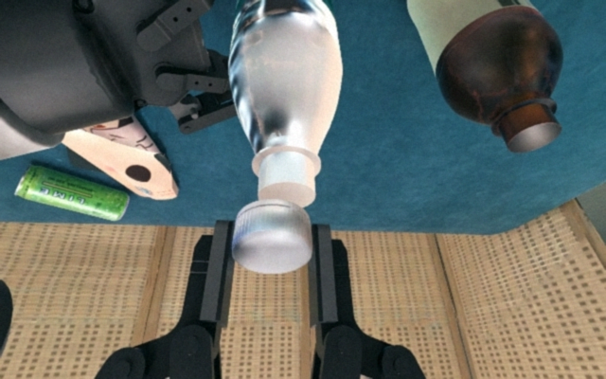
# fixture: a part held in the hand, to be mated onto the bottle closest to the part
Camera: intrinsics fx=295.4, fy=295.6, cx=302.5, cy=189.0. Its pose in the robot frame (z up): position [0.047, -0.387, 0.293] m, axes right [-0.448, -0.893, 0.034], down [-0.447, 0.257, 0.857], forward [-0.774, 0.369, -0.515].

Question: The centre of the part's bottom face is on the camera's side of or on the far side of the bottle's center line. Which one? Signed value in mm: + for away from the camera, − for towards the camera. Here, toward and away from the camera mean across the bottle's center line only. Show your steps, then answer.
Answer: Leading end at (273, 222), bottle at (286, 197)
Gap along the axis ≈ 8.6 mm
Pushed straight on, it lands at (273, 204)
Its miss has a component of 7.3 px away from the camera
Scale that way ≈ 1.08 px/mm
Offset = 7.3 / 1.08 = 6.8 mm
Answer: 6.8
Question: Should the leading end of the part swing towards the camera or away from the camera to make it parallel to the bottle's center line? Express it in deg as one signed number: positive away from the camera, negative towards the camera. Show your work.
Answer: If it were straight, the part would be seen about 65° from end-on
It's seen about 54° from end-on
Its rear end leans 65 - 54 = 11° towards the camera, so its leading end points away from the camera
Answer: -11
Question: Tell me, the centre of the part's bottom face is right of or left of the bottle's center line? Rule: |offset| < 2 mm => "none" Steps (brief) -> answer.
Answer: Leading end at (273, 222), bottle at (286, 197)
Gap along the axis ≈ 8.6 mm
Pushed straight on, it lands at (273, 204)
Its miss has a component of 12.9 px left
Scale that way ≈ 2.24 px/mm
Offset = 12.9 / 2.24 = 5.8 mm
Answer: left
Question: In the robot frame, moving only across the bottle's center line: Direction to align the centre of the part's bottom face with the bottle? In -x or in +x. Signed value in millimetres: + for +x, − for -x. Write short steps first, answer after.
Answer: Move right ≈ 5.8 mm, along [-0.51, -0.86, 0.00]
Move away from the camera ≈ -6.7 mm, along [-0.86, 0.51, 0.00]
x: 5.8 × -0.51 + -6.7 × -0.86 = 2.8 mm
Answer: 2.8
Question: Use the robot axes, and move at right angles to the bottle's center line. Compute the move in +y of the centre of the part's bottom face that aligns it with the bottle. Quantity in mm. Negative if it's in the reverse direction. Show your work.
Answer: Move right ≈ 5.8 mm, along [-0.51, -0.86, 0.00]
Move away from the camera ≈ -6.7 mm, along [-0.86, 0.51, 0.00]
y: 5.8 × -0.86 + -6.7 × 0.51 = -8.4 mm
Answer: -8.4
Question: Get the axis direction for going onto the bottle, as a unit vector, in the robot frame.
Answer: [0.00, 0.00, -1.00]
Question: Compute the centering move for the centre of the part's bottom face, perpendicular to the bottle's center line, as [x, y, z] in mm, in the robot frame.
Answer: [2.9, -8.4, 0.0]
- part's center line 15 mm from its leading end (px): (272, 252)
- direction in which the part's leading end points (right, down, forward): [-0.04, -0.74, 0.67]
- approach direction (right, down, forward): [-0.03, -0.86, 0.51]
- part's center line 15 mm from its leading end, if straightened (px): (272, 255)
